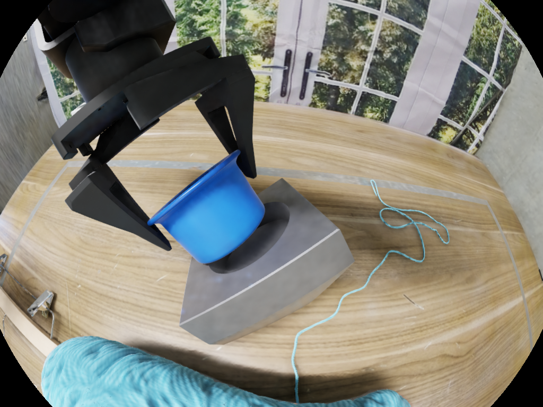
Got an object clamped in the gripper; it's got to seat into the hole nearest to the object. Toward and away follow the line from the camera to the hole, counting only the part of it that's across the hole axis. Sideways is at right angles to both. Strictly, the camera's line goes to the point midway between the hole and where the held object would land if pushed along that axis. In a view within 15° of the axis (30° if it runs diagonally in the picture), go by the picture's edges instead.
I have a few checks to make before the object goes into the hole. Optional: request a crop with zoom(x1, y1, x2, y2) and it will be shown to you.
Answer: zoom(170, 150, 340, 320)
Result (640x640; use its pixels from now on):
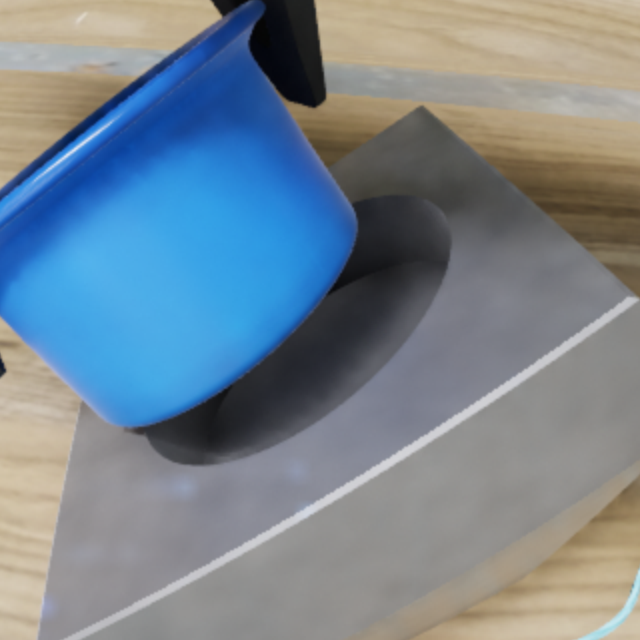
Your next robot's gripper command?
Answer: Swing the object's rear end 4.2° towards the camera, pivoting on its leading end. Shift the object 8.3 mm right and 11.7 mm towards the camera. Then push it straight in.
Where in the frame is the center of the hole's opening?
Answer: (286, 316)
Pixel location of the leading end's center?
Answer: (227, 312)
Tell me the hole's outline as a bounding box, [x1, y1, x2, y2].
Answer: [144, 194, 451, 464]
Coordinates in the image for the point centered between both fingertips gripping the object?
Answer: (152, 226)
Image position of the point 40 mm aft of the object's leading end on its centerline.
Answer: (99, 154)
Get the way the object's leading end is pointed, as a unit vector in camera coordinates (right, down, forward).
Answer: [0.55, 0.77, 0.33]
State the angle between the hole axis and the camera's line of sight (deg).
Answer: 64.2°
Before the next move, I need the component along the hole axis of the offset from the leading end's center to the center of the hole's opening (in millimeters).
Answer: 3.4 mm
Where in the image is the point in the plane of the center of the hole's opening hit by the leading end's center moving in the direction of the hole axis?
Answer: (237, 324)
